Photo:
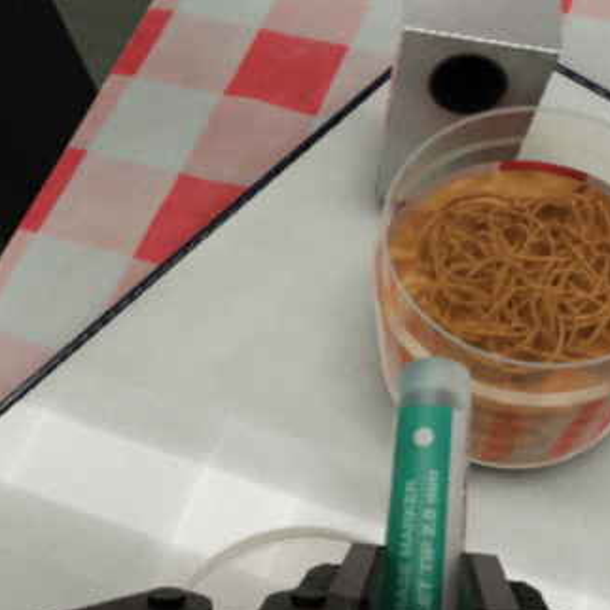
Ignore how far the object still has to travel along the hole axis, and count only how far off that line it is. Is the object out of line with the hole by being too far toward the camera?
Yes

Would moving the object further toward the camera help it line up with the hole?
No

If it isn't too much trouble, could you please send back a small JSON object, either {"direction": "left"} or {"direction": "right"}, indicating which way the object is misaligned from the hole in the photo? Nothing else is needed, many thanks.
{"direction": "left"}

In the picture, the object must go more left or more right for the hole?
More right

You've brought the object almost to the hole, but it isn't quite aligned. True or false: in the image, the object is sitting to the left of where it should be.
True
